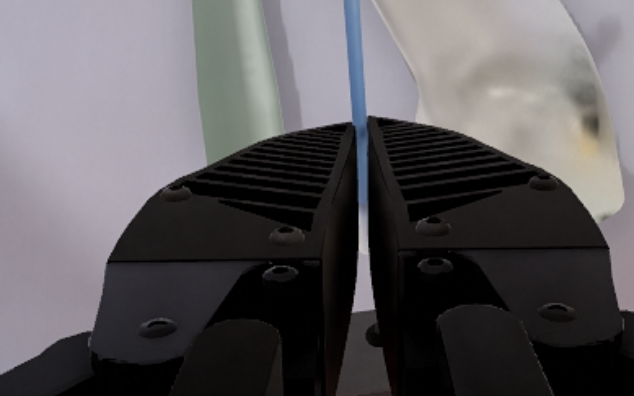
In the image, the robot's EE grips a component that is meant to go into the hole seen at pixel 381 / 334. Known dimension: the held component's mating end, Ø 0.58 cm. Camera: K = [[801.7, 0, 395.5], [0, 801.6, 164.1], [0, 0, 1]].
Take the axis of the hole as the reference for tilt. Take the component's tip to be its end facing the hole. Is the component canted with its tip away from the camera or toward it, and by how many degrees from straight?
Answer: Tip away from the camera, 4.6°
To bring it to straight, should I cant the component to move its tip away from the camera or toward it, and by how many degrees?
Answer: Tip toward the camera, 4.6°
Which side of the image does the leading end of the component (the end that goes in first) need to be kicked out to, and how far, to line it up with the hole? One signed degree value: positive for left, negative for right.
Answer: -4.9°
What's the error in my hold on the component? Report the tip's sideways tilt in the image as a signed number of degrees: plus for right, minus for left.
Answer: -4.9°
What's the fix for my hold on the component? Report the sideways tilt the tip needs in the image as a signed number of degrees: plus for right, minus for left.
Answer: 4.9°
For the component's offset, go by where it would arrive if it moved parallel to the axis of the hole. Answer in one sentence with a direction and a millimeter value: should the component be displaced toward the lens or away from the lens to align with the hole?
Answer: It should be displaced 8 mm toward the lens.
